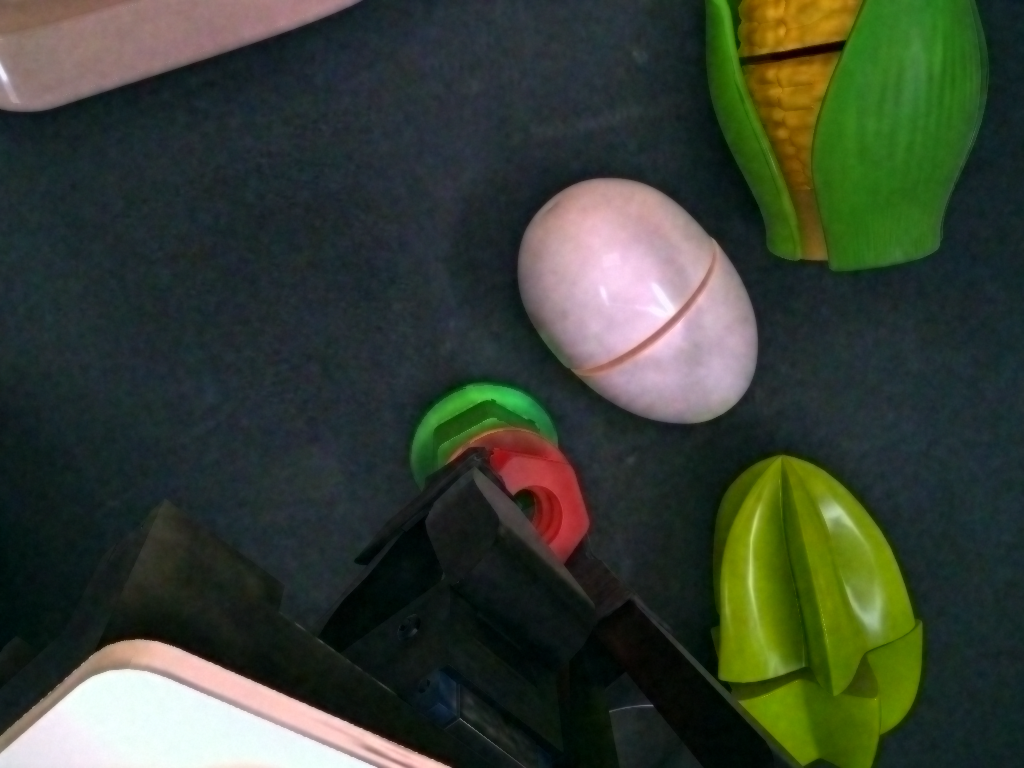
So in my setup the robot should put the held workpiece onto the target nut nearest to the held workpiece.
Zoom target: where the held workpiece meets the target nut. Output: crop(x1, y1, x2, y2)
crop(340, 350, 630, 640)
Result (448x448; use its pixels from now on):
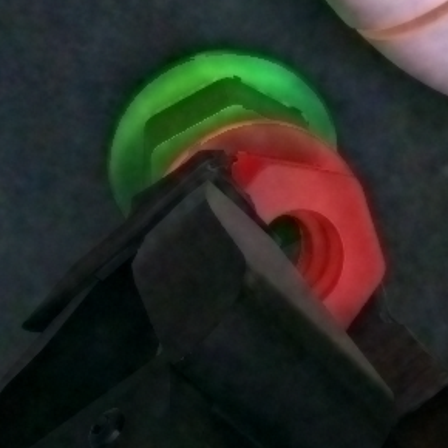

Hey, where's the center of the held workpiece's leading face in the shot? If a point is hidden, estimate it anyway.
(254, 245)

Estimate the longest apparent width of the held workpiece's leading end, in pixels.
255

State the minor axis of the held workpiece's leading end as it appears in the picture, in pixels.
224

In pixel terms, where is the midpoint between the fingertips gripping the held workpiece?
(271, 237)

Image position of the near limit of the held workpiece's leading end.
(209, 130)

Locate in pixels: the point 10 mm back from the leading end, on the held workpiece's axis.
(287, 256)

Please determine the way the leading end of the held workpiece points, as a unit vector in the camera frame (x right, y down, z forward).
[-0.44, -0.04, 0.90]

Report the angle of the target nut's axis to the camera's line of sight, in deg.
27

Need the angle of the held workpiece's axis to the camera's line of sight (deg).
27

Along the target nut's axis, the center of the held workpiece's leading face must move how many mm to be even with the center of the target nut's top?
10.6 mm

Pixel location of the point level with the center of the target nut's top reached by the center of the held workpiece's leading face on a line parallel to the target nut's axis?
(243, 210)

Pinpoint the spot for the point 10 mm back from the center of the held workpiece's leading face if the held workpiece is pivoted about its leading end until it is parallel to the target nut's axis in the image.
(265, 281)

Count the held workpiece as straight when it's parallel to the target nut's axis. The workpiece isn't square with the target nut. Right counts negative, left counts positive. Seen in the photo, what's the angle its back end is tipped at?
-22°

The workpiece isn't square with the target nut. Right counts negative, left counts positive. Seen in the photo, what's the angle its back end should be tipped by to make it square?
22°

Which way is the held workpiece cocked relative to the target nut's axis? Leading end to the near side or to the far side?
Far side

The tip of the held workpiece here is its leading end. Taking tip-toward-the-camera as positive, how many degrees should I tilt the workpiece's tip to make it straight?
12 degrees

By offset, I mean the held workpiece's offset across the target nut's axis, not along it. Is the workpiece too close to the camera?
No.

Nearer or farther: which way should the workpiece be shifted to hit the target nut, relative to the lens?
Nearer
